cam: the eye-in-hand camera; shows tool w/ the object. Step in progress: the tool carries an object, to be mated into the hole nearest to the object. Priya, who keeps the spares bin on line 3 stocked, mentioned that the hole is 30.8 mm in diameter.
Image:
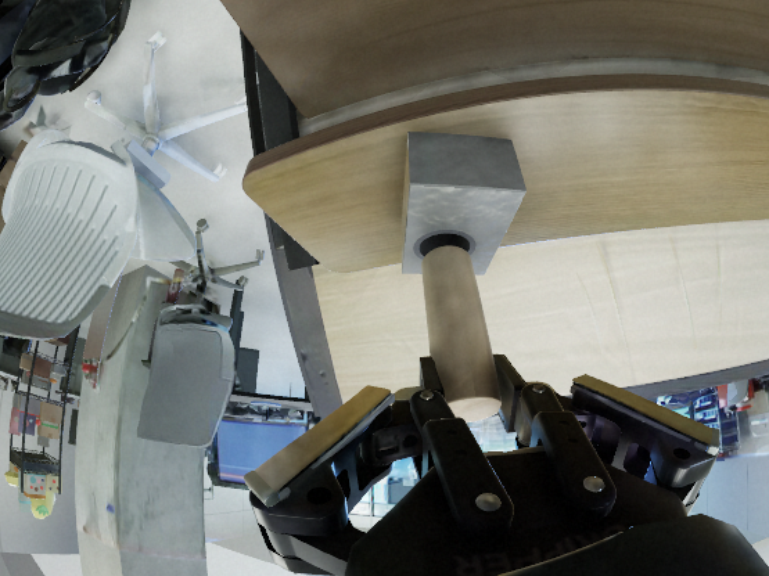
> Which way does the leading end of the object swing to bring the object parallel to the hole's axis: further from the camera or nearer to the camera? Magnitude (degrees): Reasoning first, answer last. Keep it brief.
If it were straight, the object would be seen about 60° from end-on
It's seen about 45° from end-on
Its tail end leans 60 - 45 = 15° nearer to the camera, so its leading end points further from the camera
Answer: 15° nearer
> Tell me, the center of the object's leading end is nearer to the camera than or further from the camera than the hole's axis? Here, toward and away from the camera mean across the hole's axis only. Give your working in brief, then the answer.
Leading end at (446, 264), hole at (444, 247)
Gap along the axis ≈ 12.7 mm
Pushed straight in, it lands at (444, 245)
Its miss has a component of 2.3 px nearer to the camera
Scale that way ≈ 0.89 px/mm
Offset = 2.3 / 0.89 = 2.6 mm
Answer: Nearer
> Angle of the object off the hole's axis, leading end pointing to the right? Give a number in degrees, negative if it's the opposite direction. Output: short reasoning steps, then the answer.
Leading end at (446, 264)
50 mm back along its center line: (458, 335)
If it were straight, that would be at (452, 347)
The difference has a component of 6.4 px to the right
At about 1.98 px/mm, that's 6.4 / 1.98 = 3.2 mm
Its tail end leans asin(3.2 / 50) = 4° that way, so its leading end points to the left
Answer: -4
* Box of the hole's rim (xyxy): [419, 233, 470, 260]
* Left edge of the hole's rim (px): (419, 249)
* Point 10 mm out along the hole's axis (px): (445, 262)
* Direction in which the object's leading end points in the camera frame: [-0.05, -0.79, 0.61]
